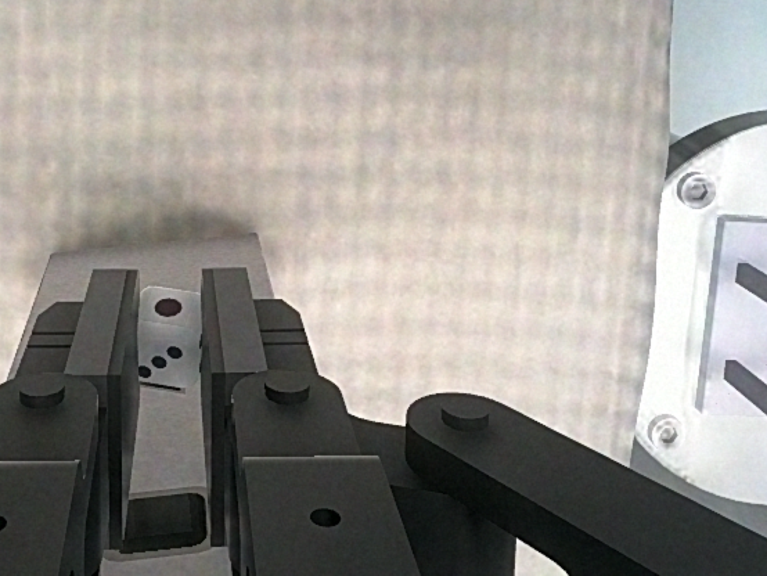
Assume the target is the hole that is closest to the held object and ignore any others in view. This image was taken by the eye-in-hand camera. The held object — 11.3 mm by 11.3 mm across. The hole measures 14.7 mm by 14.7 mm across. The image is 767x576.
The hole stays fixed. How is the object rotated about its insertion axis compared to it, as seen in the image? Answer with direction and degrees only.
clockwise 15 degrees
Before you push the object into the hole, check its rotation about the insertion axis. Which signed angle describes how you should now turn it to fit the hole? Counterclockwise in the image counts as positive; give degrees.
+15°
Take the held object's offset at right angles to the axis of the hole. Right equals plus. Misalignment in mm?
3.8 mm
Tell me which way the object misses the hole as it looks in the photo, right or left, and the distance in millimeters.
Right, 3.8 millimeters
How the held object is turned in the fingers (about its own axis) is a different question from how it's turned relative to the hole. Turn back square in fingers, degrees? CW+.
-14°
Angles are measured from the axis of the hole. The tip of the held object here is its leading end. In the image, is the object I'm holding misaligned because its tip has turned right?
No
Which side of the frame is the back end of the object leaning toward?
Right
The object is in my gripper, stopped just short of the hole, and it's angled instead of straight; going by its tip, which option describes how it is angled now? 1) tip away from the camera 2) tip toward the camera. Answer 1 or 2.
1
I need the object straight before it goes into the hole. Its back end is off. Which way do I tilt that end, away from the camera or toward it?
Away from the camera.
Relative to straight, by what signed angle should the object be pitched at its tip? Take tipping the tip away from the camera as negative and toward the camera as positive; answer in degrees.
+20°
